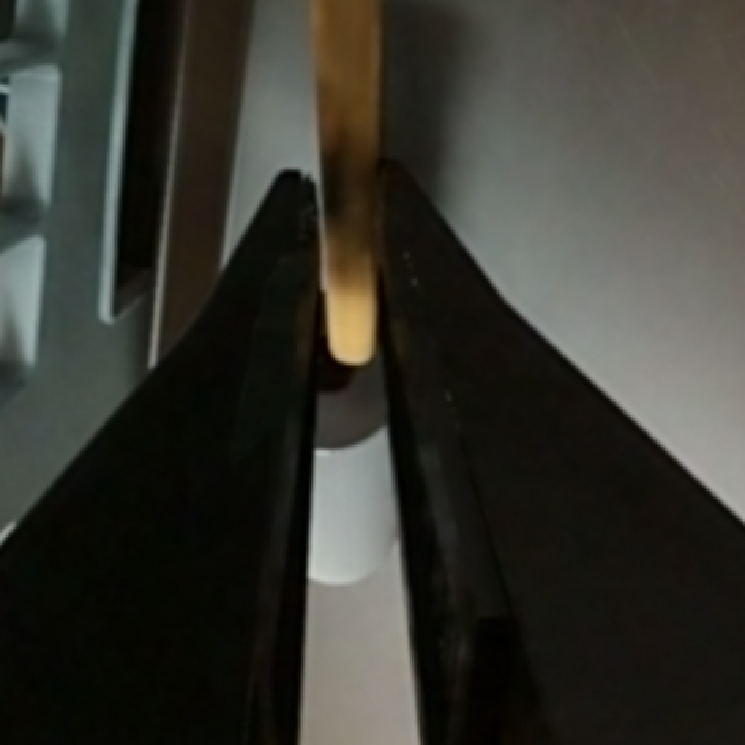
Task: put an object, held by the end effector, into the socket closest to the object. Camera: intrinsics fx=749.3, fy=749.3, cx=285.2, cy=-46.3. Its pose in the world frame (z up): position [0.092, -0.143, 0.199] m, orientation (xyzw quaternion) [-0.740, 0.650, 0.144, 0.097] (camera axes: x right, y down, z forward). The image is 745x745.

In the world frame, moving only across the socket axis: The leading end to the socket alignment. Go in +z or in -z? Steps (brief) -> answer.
Move right ≈ -4.6 mm, along [0.17, -0.94, -0.30]
Move away from the camera ≈ 2.9 mm, along [0.46, 0.35, -0.82]
z: -4.6 × -0.3 + 2.9 × -0.82 = -1.0 mm
Final answer: -z

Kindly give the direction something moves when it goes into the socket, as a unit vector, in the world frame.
[-0.87, 0.00, -0.49]

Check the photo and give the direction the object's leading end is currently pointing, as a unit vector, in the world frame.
[-0.87, 0.01, -0.49]

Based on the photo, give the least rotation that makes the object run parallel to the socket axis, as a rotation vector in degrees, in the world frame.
[0, 0, 0]

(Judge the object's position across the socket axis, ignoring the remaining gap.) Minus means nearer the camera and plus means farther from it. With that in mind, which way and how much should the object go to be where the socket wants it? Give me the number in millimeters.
+2.9 mm

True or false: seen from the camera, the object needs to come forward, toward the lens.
False

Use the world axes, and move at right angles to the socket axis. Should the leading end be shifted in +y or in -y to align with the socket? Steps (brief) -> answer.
Move right ≈ -4.6 mm, along [0.17, -0.94, -0.30]
Move away from the camera ≈ 2.9 mm, along [0.46, 0.35, -0.82]
y: -4.6 × -0.94 + 2.9 × 0.35 = 5.3 mm
Final answer: +y

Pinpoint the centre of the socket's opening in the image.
(325, 363)

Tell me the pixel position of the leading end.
(352, 344)

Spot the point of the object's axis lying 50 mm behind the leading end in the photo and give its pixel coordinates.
(347, 113)

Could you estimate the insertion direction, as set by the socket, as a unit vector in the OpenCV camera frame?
[0.07, 0.84, 0.53]

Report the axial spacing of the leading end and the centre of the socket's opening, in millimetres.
10.6 mm

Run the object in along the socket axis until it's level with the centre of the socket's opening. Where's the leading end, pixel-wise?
(353, 380)

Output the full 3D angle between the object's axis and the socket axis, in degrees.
0°
